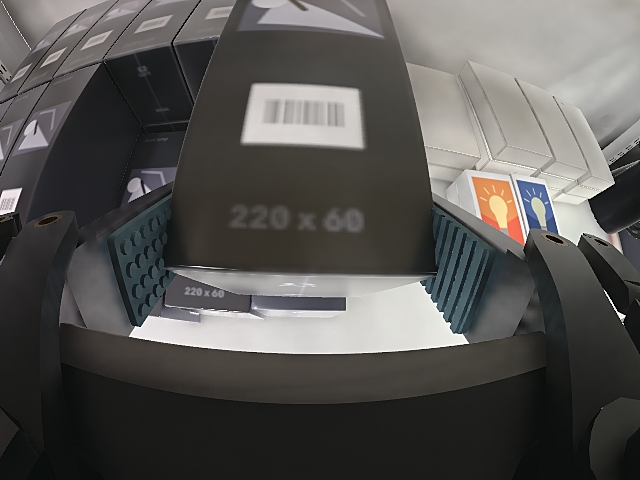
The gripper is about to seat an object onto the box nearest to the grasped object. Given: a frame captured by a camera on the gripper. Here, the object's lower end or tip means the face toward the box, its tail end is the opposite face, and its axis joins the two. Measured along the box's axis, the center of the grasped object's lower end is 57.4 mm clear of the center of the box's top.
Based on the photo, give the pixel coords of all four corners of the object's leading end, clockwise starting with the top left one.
(264, 66), (349, 70), (358, 297), (235, 294)
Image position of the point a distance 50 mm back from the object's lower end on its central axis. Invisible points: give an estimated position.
(305, 108)
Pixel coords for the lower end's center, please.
(302, 156)
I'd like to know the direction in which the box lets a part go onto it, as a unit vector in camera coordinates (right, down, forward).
[-0.07, 0.31, 0.95]
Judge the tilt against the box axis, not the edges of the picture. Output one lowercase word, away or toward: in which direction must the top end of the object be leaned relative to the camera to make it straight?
away
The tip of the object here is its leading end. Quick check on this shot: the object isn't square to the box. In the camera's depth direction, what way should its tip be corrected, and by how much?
Toward the camera, 4°
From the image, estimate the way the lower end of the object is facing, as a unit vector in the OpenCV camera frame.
[-0.09, 0.25, 0.96]
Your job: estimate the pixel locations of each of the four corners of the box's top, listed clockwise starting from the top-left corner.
(268, 118), (341, 120), (346, 311), (250, 309)
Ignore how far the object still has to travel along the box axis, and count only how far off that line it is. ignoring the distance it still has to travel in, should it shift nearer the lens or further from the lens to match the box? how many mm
nearer the lens, 4.6 mm
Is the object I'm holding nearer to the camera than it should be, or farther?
It's farther than it should be.
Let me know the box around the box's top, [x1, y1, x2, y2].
[250, 118, 346, 311]
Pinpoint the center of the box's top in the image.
(301, 199)
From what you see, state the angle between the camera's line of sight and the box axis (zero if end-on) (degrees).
27°
